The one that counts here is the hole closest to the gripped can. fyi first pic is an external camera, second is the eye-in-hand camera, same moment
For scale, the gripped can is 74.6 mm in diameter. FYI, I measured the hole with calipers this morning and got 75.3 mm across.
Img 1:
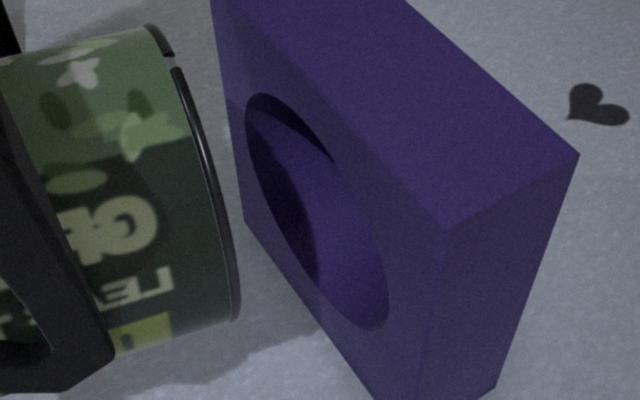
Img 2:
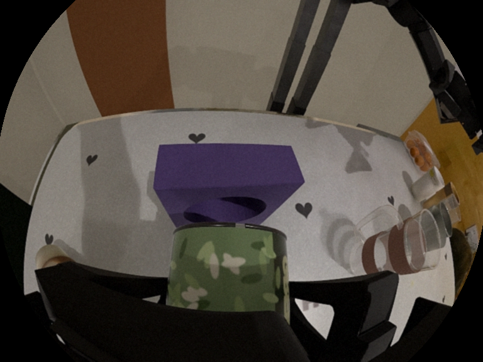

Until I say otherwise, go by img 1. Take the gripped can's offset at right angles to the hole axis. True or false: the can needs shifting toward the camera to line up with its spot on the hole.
False

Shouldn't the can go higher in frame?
No

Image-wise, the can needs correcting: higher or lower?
Lower

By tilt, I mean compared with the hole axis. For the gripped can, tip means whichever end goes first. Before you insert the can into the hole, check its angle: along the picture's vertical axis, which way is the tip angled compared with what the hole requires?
Down

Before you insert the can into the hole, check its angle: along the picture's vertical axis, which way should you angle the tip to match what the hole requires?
Up

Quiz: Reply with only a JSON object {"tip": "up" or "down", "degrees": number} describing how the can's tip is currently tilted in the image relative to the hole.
{"tip": "down", "degrees": 10.4}

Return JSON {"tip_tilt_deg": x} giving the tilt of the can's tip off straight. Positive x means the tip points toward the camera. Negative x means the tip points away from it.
{"tip_tilt_deg": 3.1}

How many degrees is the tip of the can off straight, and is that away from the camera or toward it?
3.1°, toward the camera

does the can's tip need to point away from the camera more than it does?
yes
